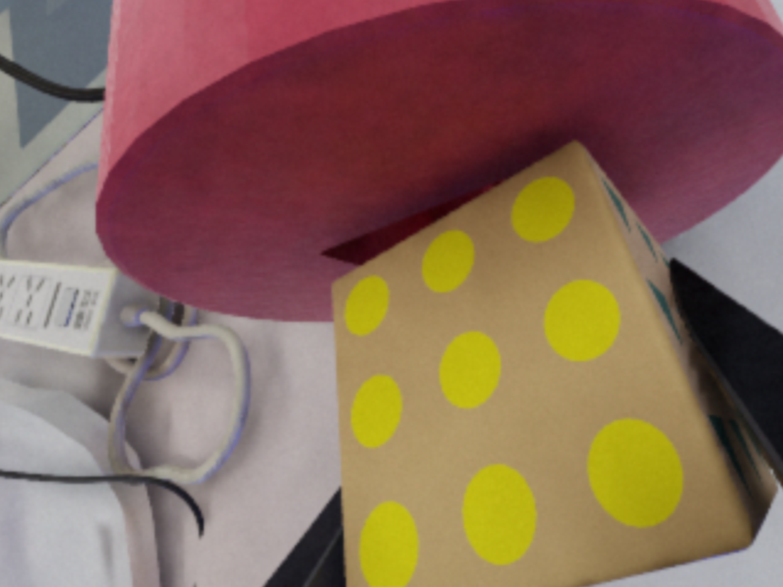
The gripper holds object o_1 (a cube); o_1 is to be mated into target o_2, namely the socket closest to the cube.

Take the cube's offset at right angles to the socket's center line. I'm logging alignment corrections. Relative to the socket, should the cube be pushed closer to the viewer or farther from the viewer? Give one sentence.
It should be pushed farther from the viewer.

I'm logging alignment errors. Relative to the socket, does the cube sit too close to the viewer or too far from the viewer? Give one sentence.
It sits too close to the viewer.

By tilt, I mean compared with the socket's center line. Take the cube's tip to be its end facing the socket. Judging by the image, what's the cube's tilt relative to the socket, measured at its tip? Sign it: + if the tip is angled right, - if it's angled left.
-2°

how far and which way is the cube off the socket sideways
5.2 mm right

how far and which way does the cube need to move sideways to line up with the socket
5.2 mm left

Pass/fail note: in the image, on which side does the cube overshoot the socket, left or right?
Right

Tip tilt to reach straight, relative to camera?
11° toward the camera.

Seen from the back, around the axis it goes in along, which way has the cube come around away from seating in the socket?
Counterclockwise
